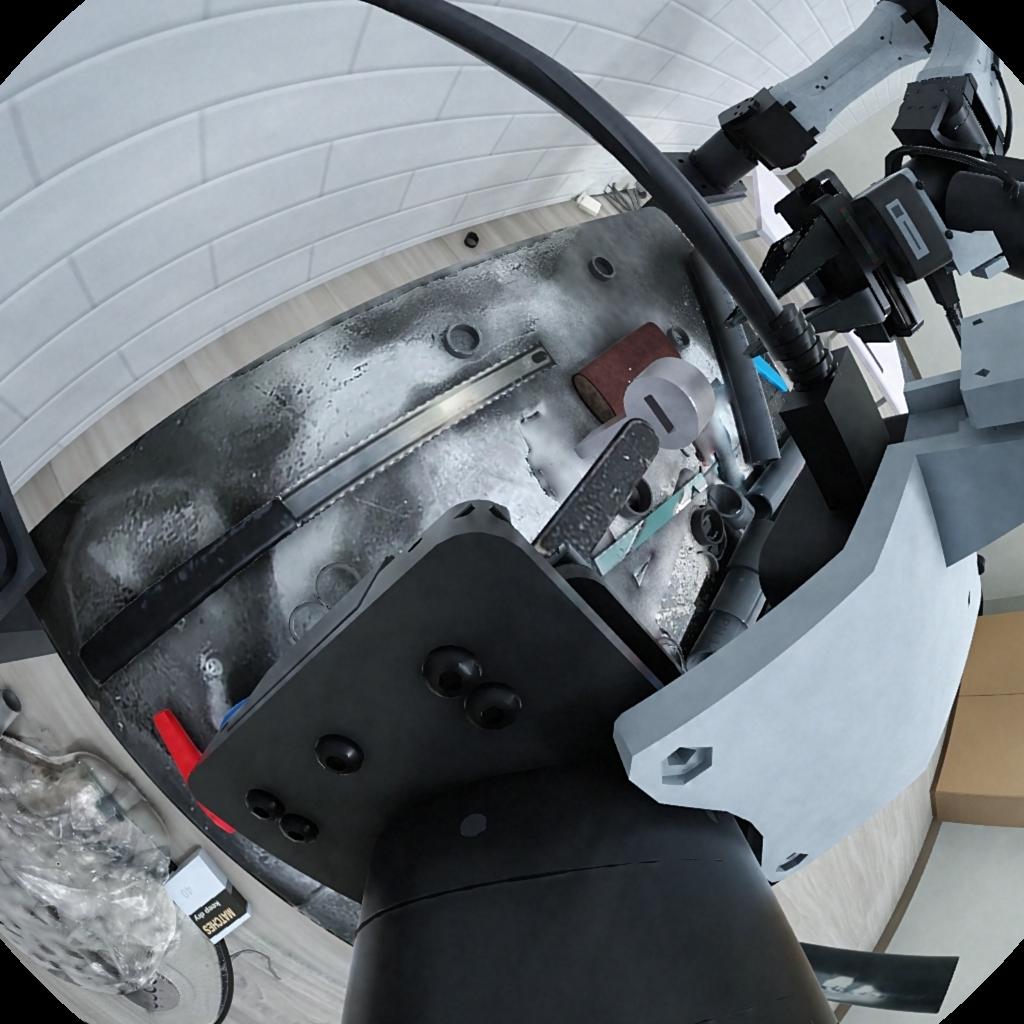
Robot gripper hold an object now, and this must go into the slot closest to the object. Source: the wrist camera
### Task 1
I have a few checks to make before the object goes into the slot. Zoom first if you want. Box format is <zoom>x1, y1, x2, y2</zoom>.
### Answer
<zoom>520, 340, 730, 550</zoom>
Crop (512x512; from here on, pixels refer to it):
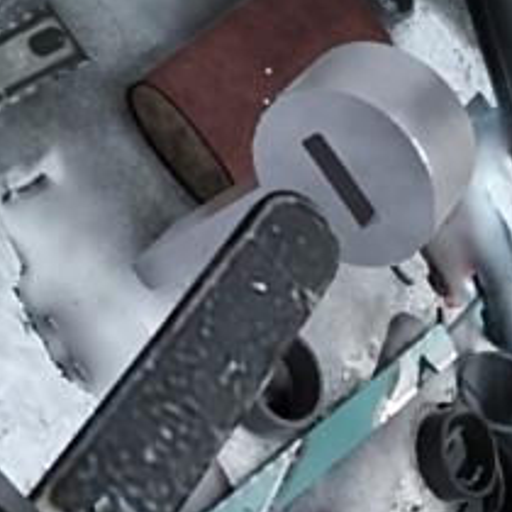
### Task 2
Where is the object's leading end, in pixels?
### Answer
(315, 211)
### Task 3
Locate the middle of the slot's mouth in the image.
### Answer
(341, 181)
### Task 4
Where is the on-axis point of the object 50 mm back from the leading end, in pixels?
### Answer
(188, 389)
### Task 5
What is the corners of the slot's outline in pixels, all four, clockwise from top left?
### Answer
(299, 141), (319, 131), (382, 220), (362, 229)
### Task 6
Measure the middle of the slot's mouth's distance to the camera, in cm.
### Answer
22.7 cm
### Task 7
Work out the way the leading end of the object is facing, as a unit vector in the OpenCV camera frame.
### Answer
[0.58, -0.68, 0.46]
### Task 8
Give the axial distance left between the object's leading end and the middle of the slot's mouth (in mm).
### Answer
16.0 mm
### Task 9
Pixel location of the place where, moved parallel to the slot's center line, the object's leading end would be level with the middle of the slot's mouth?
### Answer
(352, 170)
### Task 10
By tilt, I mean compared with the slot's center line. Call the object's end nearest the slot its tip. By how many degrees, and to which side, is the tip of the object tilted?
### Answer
5° to the left
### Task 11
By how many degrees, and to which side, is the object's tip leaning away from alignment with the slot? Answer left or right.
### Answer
5 degrees, left
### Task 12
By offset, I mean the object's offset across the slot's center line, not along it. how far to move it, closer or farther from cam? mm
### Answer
farther, 4.1 mm
